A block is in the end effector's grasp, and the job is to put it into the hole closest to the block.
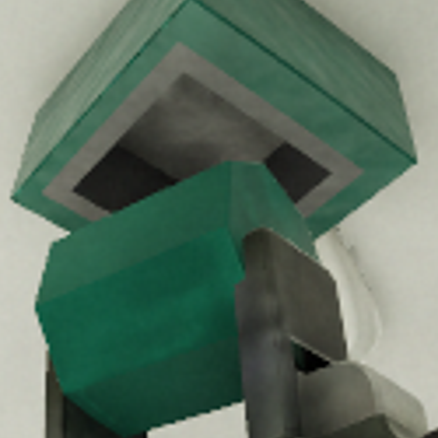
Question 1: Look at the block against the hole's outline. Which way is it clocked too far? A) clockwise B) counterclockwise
A

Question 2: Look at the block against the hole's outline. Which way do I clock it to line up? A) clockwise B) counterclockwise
B

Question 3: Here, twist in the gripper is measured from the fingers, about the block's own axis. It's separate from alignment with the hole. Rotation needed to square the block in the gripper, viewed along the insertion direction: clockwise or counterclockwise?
Counterclockwise
